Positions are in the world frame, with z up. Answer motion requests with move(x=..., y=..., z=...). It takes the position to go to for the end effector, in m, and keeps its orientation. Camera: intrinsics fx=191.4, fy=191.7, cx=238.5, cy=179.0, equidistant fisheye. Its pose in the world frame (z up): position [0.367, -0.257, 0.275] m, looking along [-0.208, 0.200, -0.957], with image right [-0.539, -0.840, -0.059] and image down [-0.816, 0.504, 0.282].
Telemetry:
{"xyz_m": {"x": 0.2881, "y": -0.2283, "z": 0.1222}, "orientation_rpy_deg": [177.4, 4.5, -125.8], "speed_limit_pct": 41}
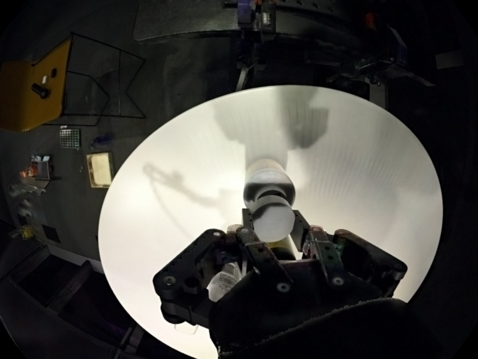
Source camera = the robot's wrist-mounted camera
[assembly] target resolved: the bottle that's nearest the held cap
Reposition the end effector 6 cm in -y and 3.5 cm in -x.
move(x=0.2531, y=-0.2883, z=0.1222)

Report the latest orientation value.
[177.4, 4.5, -125.8]

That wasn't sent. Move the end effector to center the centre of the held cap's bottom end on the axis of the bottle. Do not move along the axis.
move(x=0.2902, y=-0.2329, z=0.1222)
